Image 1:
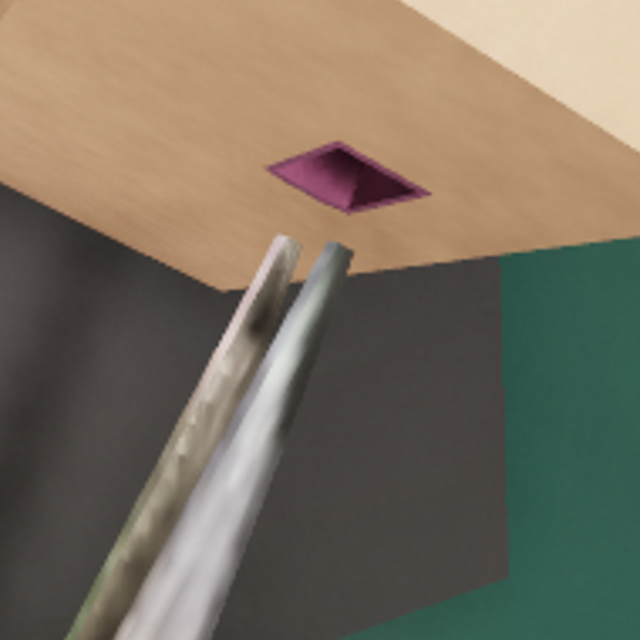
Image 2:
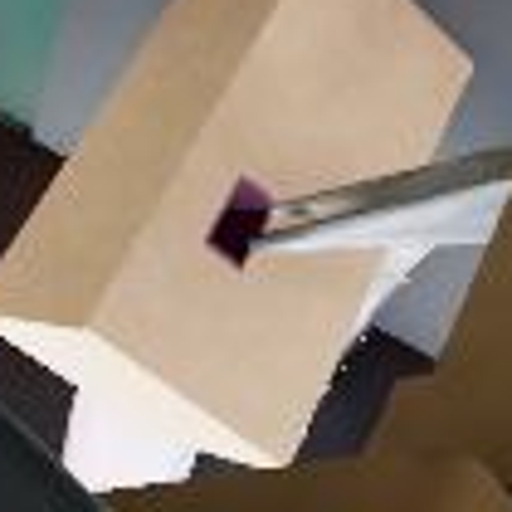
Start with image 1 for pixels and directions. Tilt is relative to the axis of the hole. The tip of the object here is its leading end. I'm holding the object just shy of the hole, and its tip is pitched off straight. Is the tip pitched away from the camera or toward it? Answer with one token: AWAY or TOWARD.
TOWARD
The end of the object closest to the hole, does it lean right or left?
It leans right.
